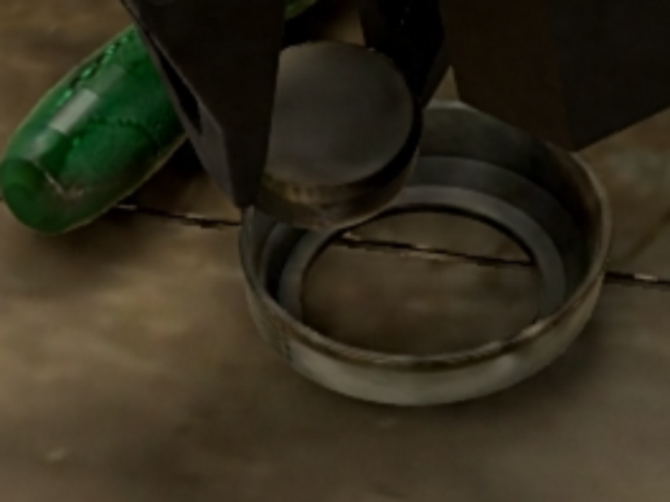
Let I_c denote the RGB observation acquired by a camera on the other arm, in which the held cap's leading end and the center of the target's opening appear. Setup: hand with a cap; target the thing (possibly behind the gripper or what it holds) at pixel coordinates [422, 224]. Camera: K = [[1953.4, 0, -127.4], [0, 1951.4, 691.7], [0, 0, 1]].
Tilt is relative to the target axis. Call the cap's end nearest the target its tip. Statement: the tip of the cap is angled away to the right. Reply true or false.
false
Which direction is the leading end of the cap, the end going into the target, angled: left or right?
left
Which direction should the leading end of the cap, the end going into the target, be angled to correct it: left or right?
right
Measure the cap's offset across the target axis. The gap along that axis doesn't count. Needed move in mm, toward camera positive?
5.4 mm
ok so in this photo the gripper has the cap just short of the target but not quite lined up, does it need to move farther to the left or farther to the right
farther to the right
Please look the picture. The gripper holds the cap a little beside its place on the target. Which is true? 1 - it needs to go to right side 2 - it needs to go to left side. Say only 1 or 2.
1
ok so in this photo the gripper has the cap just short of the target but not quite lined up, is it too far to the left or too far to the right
too far to the left
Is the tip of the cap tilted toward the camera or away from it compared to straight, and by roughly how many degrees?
Away from the camera, 13°
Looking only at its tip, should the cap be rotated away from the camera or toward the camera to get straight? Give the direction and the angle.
Toward the camera, 13°
